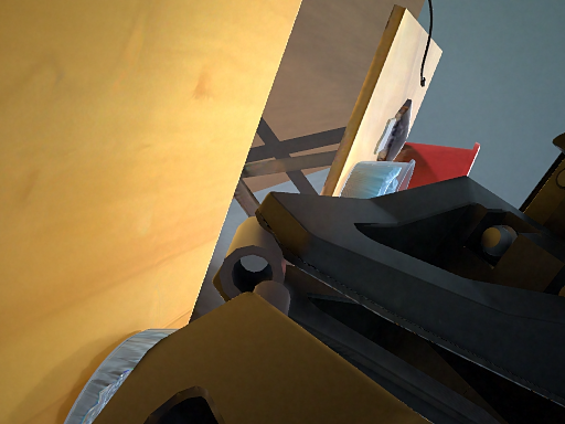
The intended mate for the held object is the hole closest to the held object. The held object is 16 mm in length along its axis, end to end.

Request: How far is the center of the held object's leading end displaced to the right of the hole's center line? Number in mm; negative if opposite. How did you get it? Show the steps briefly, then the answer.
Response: Leading end at [271, 296], hole at [251, 276]
Gap along the axis ≈ 7.7 mm
Pushed straight in, it lands at [274, 278]
Its miss has a component of 22.3 px to the right
Scale that way ≈ 7.62 px/mm
Offset = 22.3 / 7.62 = 2.9 mm
Answer: 2.9
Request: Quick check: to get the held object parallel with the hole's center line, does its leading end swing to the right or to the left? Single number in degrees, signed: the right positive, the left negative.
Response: -4
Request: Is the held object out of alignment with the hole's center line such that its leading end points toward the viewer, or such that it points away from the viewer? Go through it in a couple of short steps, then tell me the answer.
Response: If it were straight, the held object would be seen about 17° from end-on
It's seen about 38° from end-on
Its tail end leans 38 - 17 = 21° away from the viewer, so its leading end points toward the viewer
Answer: toward
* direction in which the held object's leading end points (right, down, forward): [0.16, -0.48, 0.86]
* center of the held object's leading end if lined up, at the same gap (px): [247, 294]
